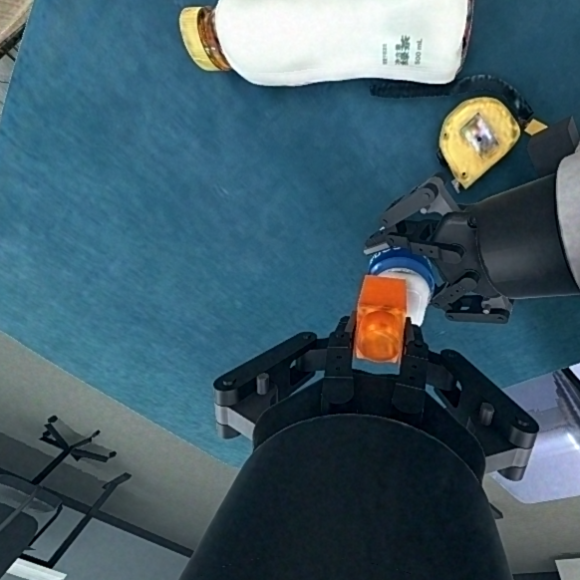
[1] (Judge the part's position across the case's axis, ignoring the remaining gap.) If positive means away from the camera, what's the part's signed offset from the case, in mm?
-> -3.3 mm

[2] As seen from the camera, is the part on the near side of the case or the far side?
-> near

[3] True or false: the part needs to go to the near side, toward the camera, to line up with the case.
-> False

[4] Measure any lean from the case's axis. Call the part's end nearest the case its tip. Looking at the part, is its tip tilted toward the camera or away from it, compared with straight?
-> away

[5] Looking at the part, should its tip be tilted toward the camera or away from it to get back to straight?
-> toward

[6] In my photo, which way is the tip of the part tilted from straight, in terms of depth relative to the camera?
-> Away from the camera

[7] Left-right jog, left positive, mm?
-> -12.8 mm

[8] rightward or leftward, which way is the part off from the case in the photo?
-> leftward

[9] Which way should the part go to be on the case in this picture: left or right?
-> right
